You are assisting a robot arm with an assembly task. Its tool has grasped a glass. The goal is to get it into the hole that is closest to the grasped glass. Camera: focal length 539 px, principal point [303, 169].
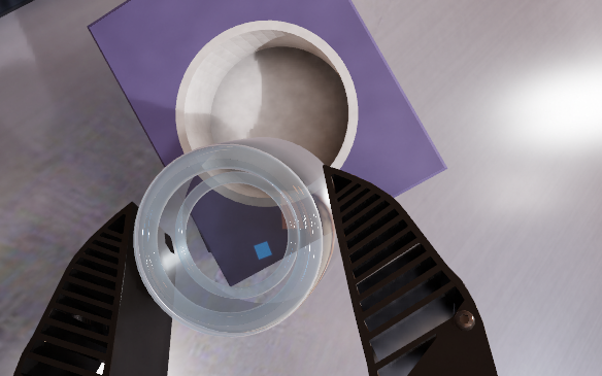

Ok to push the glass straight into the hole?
No. Move the glass 32.0 mm toward the top of the picture. Then push it straight in.
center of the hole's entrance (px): [264, 114]
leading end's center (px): [262, 220]
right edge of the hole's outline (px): [348, 113]
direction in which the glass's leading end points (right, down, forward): [0.12, -0.02, 0.99]
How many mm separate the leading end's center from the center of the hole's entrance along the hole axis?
Hard to tell from nearly end-on: probably 0 to 17 mm. A look from the side would settle it.
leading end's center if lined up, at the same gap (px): [262, 113]
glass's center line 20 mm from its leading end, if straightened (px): [246, 230]
